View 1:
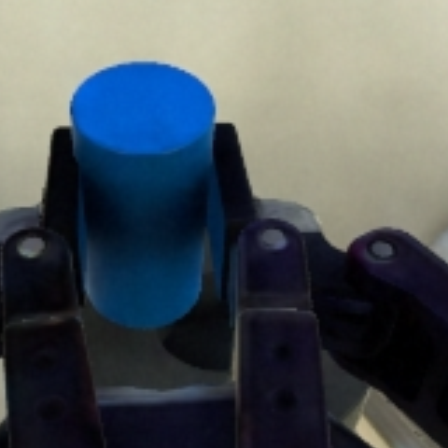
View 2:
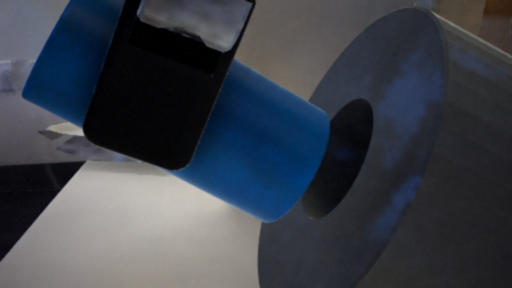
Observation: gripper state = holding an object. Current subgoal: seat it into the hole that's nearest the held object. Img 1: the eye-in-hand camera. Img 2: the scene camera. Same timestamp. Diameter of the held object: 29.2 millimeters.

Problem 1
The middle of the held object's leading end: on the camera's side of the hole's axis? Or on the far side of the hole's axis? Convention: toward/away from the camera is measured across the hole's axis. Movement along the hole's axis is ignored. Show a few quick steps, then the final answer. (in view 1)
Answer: View 1: leading end at [143, 282], hole at [218, 319]
View 2: leading end at [293, 166], hole at [335, 158]
Let g be the gap along the axis, d the offset away from view 1's camera, and s the offset to the right in view 1
s ≈ -20.0 mm
In view 1 it looks 8.0 mm out along the axis: 0.62 g + 0.78 d + 0.06 s = 8.0
In view 2 it looks 7.9 mm out along the axis: 0.92 g + 0.13 d + 0.36 s = 7.9
Solving: g = 16.6 mm, d = -1.4 mm
Answer: camera's side
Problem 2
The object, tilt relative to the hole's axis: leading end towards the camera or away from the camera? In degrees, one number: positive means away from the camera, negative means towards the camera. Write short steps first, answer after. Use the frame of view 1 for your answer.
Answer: If it were straight, the object would be seen about 41° from end-on
It's seen about 37° from end-on
Its rear end leans 41 - 37 = 4° towards the camera, so its leading end points away from the camera
Answer: +4
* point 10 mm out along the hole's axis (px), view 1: [220, 295]
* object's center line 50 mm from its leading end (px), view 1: [142, 139]
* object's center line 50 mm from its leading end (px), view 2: [98, 58]
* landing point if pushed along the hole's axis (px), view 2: [353, 192]
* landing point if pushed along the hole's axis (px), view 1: [144, 321]
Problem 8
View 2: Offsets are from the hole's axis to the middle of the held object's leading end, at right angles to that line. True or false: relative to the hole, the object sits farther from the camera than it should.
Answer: False
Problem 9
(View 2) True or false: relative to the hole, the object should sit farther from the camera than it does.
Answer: True
